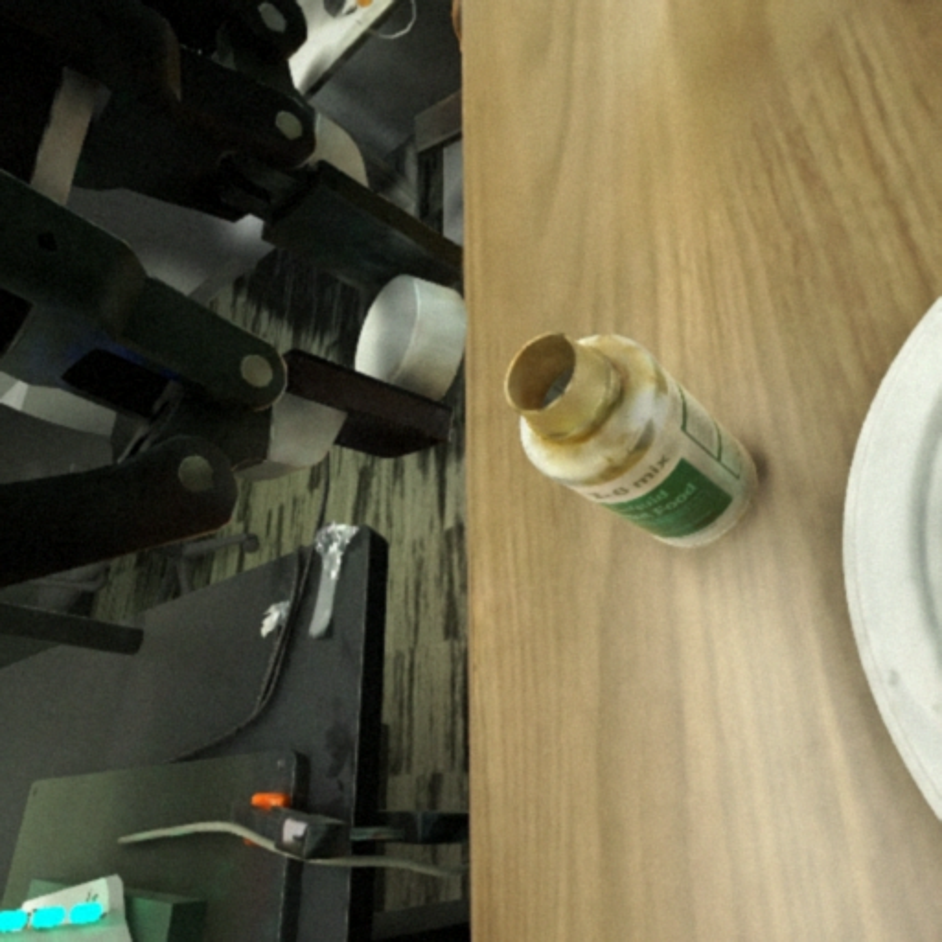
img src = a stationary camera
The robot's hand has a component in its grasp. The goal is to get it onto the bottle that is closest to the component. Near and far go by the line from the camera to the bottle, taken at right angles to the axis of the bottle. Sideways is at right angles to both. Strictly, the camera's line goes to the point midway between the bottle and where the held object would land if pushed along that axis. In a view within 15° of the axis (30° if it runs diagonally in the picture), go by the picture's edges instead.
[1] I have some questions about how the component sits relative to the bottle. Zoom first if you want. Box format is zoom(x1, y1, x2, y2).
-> zoom(310, 240, 620, 550)
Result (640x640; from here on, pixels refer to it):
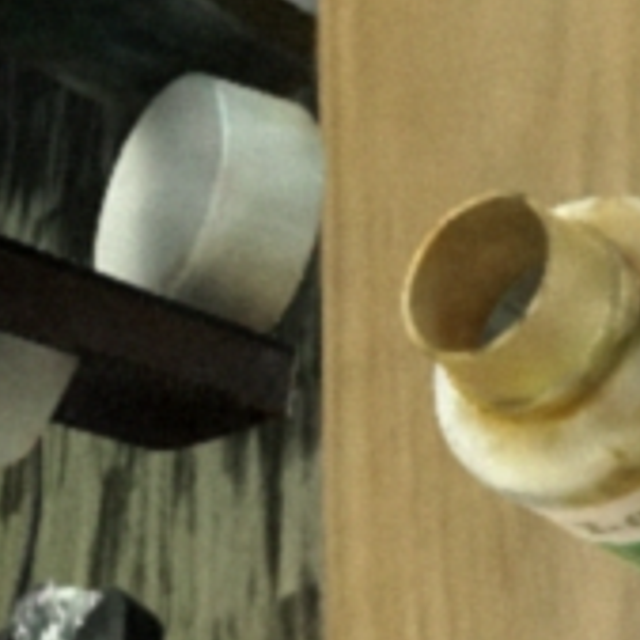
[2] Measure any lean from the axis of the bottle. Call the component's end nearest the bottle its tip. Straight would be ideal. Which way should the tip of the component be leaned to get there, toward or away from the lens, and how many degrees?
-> Away from the lens, 9°
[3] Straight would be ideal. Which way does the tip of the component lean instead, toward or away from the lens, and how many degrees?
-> Toward the lens, 9°
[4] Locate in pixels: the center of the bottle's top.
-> (475, 274)
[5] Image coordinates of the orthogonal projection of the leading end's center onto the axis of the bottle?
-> (297, 143)
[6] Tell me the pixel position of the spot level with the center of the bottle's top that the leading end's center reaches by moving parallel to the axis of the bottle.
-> (436, 354)
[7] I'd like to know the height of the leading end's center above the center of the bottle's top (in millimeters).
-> 32 mm
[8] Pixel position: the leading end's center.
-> (252, 235)
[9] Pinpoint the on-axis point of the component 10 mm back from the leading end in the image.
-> (166, 205)
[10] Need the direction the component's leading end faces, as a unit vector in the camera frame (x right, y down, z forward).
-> [0.82, 0.21, 0.53]
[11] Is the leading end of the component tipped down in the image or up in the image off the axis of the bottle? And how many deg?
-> Up, 13°
